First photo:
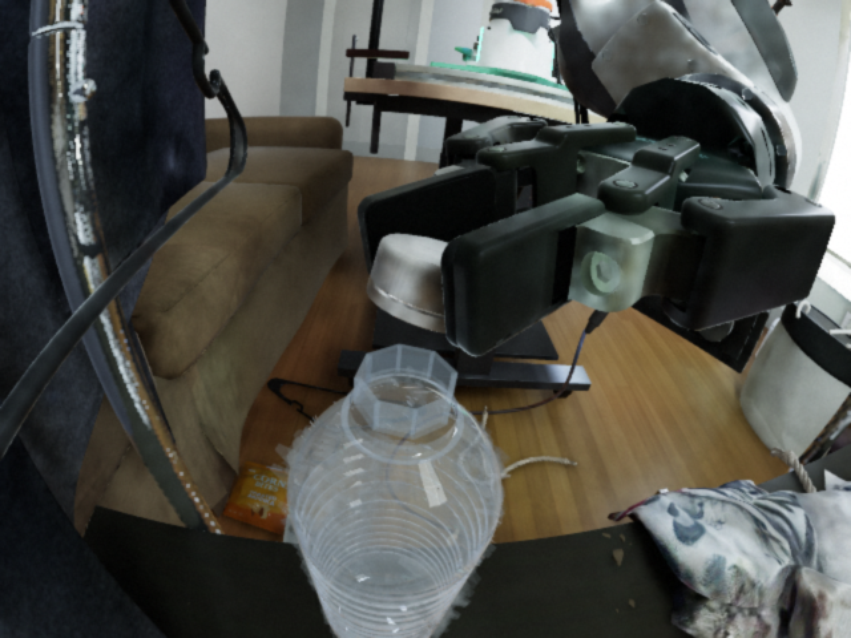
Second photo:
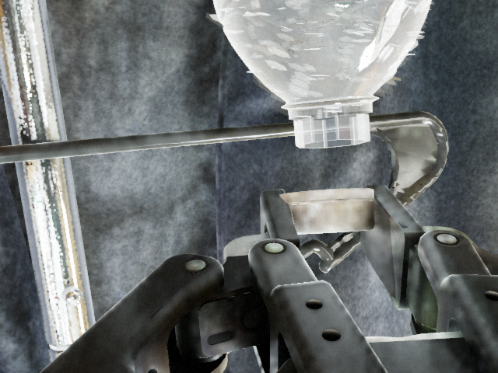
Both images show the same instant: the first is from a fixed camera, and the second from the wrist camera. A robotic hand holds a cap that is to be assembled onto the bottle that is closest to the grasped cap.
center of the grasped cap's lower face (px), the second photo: (325, 192)
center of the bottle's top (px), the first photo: (407, 375)
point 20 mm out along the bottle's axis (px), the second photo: (336, 206)
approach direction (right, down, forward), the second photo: [-0.10, -0.98, -0.17]
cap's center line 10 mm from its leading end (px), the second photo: (327, 225)
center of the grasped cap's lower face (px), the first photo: (430, 304)
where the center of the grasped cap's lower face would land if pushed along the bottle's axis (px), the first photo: (423, 354)

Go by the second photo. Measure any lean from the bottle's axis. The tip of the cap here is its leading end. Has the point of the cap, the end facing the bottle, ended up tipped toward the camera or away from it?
Away from it

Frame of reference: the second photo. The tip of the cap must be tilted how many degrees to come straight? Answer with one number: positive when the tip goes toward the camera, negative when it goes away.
+14°
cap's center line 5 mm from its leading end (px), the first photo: (436, 283)
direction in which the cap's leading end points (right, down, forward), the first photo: [-0.28, 0.89, 0.36]
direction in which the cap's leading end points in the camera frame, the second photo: [-0.06, -1.00, 0.08]
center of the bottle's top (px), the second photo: (332, 143)

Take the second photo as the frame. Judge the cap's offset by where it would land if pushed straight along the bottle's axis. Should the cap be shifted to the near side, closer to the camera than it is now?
No

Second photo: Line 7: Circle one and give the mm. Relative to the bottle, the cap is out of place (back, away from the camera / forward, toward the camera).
Forward, toward the camera, 8.3 mm
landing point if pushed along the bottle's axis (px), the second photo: (321, 147)
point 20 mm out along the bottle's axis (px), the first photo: (416, 296)
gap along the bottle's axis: 13.7 mm
